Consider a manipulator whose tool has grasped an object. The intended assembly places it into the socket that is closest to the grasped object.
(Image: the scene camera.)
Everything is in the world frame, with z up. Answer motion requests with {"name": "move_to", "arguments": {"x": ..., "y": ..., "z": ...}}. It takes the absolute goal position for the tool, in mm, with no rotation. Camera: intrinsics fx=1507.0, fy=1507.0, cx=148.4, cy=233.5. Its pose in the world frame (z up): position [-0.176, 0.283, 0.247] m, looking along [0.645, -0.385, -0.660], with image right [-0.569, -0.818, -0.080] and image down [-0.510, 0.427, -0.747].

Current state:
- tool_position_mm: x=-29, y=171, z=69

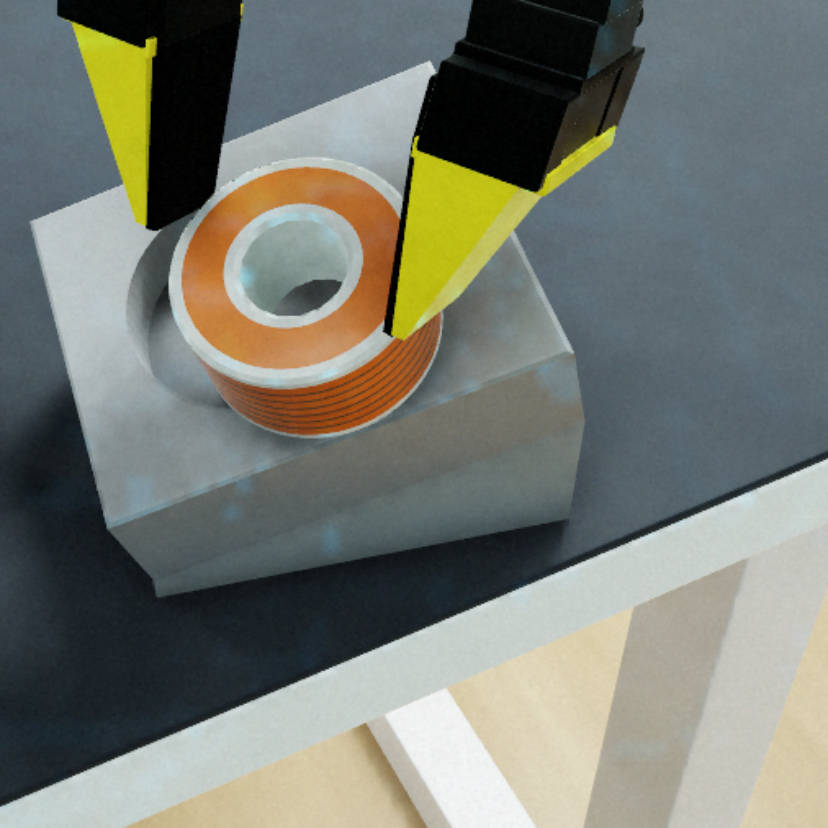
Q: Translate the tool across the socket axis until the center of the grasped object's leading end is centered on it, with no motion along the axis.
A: {"name": "move_to", "arguments": {"x": -12, "y": 175, "z": 69}}
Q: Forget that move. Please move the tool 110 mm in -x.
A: {"name": "move_to", "arguments": {"x": -139, "y": 171, "z": 69}}
